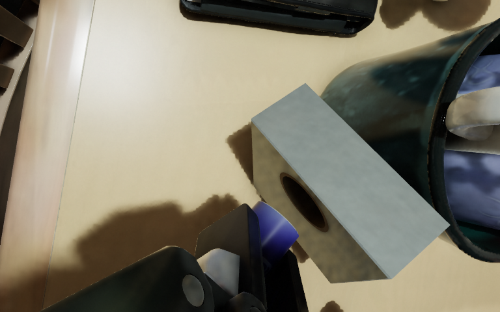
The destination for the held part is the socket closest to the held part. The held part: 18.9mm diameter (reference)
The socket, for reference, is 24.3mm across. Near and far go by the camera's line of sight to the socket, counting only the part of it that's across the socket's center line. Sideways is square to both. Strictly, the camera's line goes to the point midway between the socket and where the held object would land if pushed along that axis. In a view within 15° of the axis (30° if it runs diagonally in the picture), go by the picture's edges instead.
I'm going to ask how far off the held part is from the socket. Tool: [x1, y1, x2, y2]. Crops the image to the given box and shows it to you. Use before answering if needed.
[240, 120, 380, 260]
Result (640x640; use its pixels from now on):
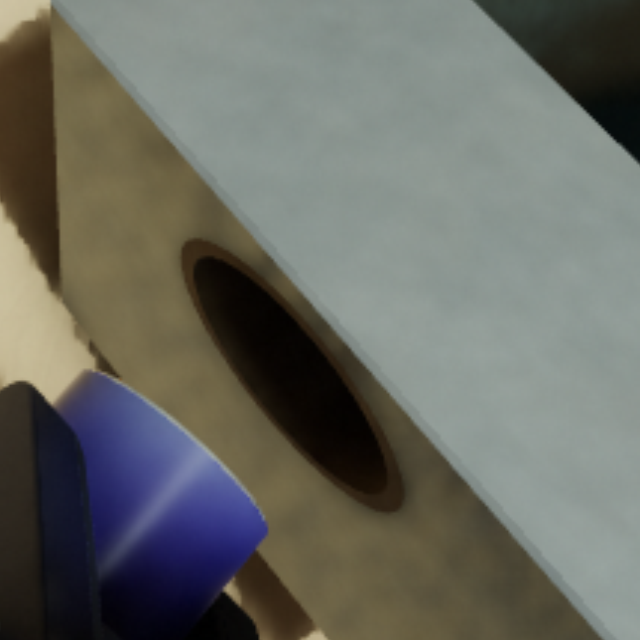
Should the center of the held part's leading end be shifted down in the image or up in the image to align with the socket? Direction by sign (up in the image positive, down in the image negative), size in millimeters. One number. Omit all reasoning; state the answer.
-0.8
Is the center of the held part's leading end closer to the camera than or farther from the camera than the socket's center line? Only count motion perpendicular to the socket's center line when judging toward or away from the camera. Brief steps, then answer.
Leading end at (174, 448), socket at (285, 375)
Gap along the axis ≈ 12.5 mm
Pushed straight in, it lands at (296, 354)
Its miss has a component of 22.3 px closer to the camera
Scale that way ≈ 3.39 px/mm
Offset = 22.3 / 3.39 = 6.6 mm
=> closer
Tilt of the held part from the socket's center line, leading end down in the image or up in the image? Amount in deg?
up, 12°
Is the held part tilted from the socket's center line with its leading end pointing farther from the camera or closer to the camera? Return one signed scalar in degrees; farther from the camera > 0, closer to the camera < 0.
1
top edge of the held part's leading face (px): (83, 367)
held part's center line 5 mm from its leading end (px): (133, 497)
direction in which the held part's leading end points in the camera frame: [0.66, -0.70, 0.28]
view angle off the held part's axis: 79°
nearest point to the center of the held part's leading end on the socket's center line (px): (169, 465)
